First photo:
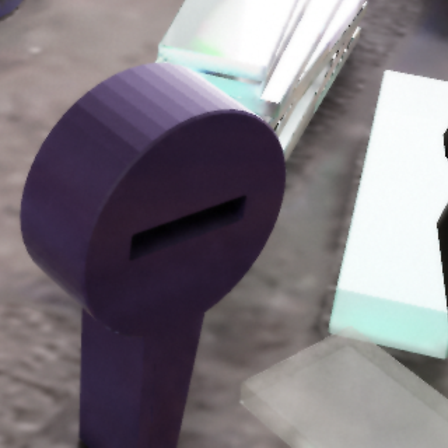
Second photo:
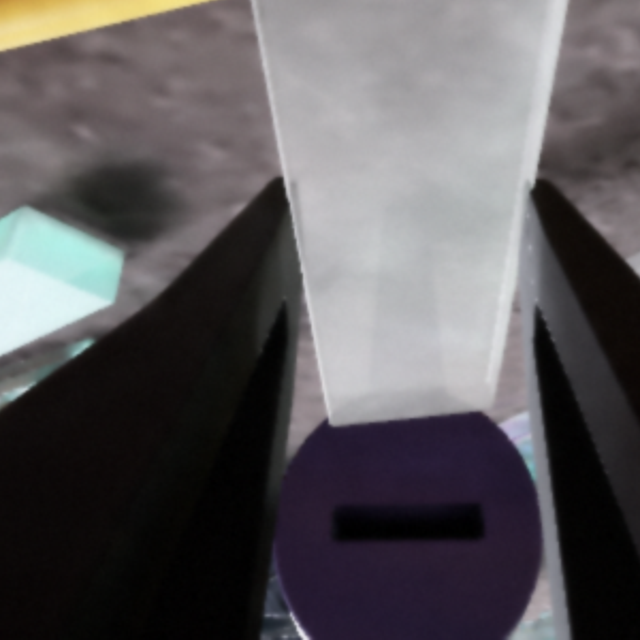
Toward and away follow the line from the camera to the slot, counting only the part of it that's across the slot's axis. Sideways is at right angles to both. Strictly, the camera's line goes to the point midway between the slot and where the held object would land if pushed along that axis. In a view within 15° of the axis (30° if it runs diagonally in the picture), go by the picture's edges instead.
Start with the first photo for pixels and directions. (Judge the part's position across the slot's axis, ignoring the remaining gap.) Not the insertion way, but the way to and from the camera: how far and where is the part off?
6.6 mm too far from the camera
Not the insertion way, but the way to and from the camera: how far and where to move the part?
6.6 mm closer to the camera
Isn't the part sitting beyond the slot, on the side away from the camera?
Yes
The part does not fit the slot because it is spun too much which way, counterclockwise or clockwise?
counterclockwise
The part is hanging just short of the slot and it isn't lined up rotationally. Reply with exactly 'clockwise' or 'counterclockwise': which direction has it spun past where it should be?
counterclockwise
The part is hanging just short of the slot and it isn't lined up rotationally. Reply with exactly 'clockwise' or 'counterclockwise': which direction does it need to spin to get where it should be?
clockwise
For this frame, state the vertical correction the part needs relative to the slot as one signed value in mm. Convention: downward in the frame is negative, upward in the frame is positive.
+7.2 mm
